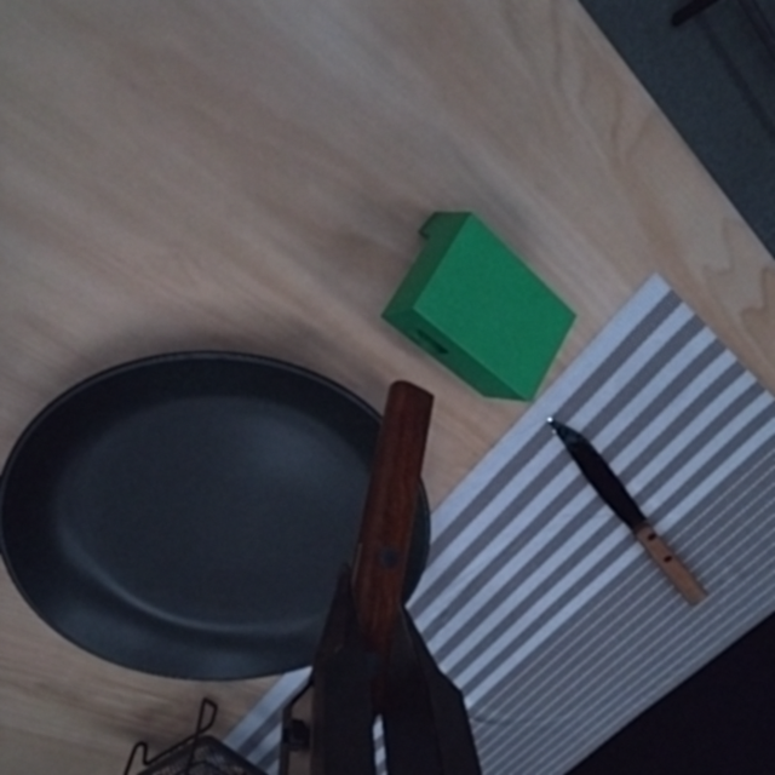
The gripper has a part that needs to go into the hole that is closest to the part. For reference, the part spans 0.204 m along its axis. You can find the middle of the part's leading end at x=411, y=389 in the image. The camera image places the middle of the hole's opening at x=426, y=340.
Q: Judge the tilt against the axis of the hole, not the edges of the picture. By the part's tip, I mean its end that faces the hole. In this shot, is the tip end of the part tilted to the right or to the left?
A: It's tilted to the left.
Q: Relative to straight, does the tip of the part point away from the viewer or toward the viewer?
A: away
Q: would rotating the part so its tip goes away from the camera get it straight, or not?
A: no
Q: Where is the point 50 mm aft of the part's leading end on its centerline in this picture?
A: x=386, y=520
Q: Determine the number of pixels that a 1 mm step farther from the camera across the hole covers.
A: 0.8
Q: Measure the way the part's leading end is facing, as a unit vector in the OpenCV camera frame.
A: [0.18, -0.82, 0.55]
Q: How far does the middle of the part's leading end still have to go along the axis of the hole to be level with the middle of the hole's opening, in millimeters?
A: 19 mm
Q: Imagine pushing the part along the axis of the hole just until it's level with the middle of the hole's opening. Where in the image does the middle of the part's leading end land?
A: x=436, y=347
